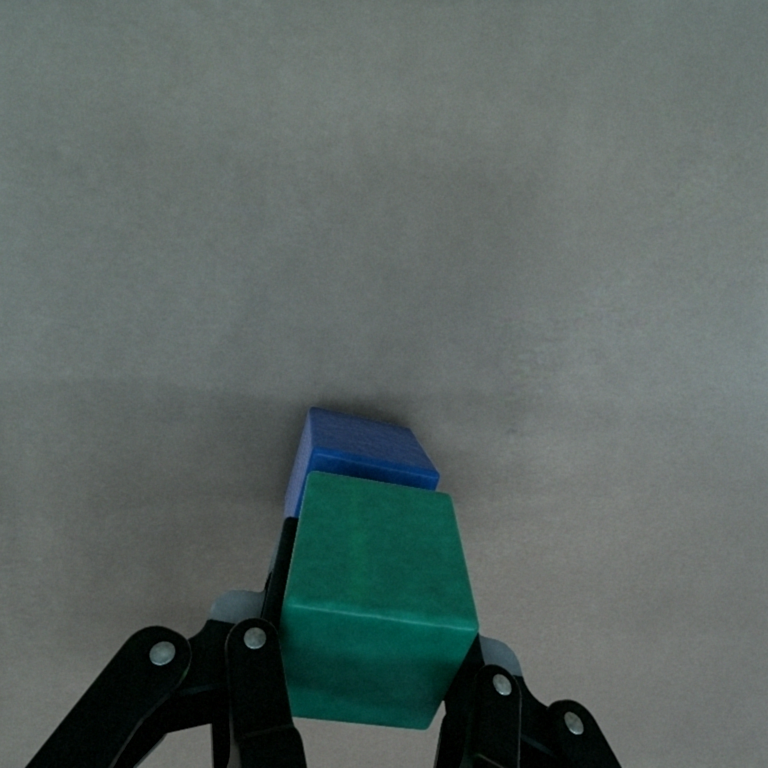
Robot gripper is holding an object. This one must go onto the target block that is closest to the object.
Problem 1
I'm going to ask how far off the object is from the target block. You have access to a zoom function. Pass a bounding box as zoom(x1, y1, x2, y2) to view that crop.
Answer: zoom(240, 310, 610, 680)
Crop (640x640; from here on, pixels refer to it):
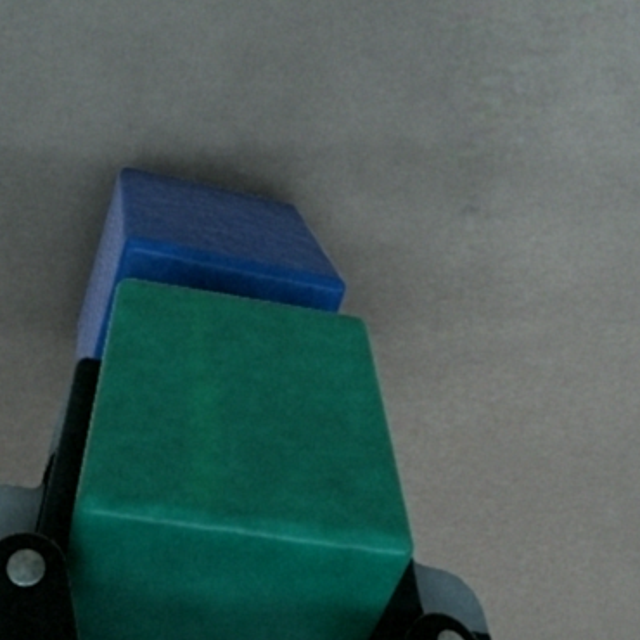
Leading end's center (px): x=219, y=384
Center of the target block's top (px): x=211, y=363
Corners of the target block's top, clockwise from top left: x=127, y=240, x=350, y=285, x=285, y=472, x=71, y=441
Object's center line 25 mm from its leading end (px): x=218, y=488
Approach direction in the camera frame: [-0.18, -0.26, 0.95]
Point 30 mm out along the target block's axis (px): x=233, y=451
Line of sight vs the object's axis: 45.6°
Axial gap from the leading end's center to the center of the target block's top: 9.1 mm
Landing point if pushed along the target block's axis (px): x=213, y=361
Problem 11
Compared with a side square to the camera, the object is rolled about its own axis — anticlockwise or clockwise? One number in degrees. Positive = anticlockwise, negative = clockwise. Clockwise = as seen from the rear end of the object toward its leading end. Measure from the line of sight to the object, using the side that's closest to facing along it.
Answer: -11.5
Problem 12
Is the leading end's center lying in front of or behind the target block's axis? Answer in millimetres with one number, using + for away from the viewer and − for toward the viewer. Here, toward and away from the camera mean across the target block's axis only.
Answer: -0.3
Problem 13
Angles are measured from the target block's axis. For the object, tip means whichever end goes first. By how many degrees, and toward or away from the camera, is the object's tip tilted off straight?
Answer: 10.7 degrees, toward the camera.
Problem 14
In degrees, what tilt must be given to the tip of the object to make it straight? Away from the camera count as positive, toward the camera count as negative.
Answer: +10.7°
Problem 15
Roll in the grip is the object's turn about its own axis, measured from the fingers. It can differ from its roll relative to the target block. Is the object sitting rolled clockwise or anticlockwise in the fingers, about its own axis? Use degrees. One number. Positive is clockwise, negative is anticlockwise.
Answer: -6.3
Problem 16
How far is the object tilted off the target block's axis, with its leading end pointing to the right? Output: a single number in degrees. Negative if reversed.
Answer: 11.0
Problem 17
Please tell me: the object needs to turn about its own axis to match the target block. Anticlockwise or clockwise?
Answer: Clockwise
